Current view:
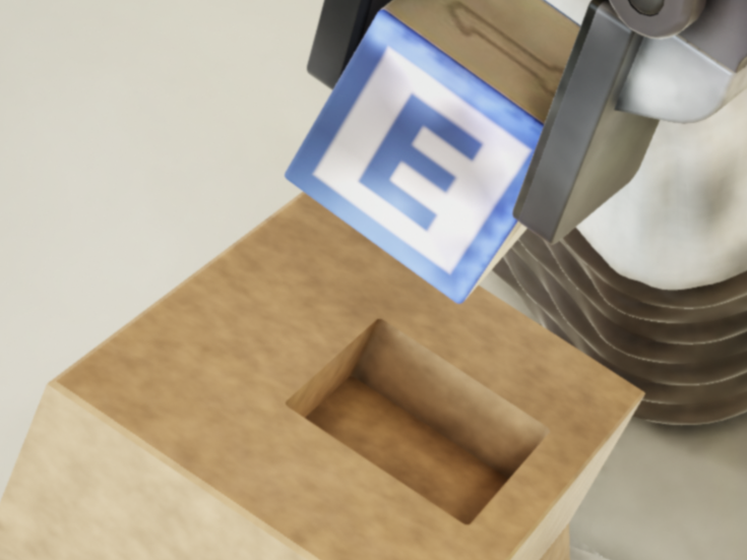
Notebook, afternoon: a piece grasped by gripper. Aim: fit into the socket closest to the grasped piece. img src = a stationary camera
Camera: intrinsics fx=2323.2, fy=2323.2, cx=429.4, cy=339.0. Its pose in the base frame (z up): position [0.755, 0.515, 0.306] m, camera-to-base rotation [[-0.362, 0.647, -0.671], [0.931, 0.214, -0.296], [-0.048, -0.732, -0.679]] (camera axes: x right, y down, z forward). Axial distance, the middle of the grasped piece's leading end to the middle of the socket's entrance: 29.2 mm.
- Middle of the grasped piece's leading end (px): [412, 199]
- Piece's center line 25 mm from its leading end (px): [496, 66]
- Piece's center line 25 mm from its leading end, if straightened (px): [482, 54]
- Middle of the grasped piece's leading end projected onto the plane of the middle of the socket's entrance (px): [337, 353]
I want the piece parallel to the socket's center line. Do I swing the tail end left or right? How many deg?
Left, 5°
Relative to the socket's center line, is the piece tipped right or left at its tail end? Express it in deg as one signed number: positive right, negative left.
5
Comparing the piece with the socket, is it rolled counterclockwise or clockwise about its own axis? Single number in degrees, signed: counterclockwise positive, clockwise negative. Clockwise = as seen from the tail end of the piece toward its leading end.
3
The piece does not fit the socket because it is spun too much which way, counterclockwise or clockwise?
counterclockwise
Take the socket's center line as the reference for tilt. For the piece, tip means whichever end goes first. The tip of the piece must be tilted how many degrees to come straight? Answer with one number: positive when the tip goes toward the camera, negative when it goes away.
+2°
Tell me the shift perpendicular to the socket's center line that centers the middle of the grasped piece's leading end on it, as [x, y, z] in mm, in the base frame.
[4.1, 14.6, -4.7]
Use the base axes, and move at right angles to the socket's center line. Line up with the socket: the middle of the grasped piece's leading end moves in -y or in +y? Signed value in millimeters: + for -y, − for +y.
-14.6
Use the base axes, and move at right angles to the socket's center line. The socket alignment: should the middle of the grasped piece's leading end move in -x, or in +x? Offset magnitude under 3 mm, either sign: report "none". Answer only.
+x
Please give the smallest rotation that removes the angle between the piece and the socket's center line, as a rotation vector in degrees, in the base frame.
[5, -1, 2]
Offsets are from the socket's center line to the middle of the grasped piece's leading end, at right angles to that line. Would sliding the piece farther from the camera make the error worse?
Yes
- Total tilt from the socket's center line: 6°
